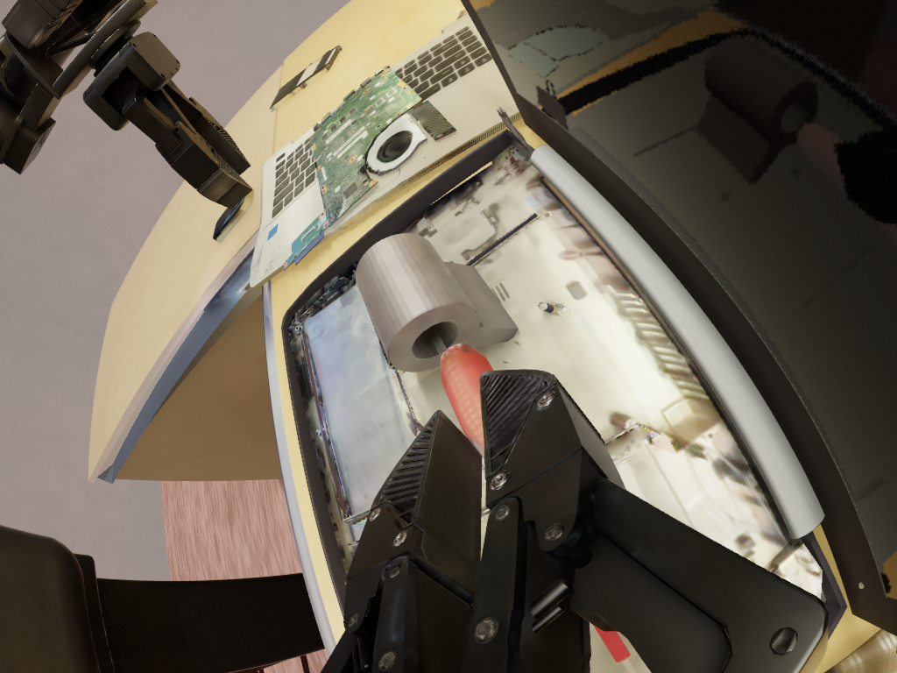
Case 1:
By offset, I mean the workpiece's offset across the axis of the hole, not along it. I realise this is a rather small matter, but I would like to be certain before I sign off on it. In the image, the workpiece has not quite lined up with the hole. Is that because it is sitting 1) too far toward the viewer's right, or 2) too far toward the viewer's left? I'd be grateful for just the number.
1
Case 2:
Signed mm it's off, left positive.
-4.6 mm
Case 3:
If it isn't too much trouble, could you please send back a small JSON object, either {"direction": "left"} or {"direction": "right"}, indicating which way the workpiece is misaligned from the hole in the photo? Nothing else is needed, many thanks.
{"direction": "right"}
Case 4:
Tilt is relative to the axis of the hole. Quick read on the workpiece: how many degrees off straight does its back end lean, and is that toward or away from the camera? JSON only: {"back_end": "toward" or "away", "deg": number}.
{"back_end": "toward", "deg": 3.4}
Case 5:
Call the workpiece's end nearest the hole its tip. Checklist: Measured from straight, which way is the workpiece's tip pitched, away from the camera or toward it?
The tip is pitched 3.4° away from the camera.
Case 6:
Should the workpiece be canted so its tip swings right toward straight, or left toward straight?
Left
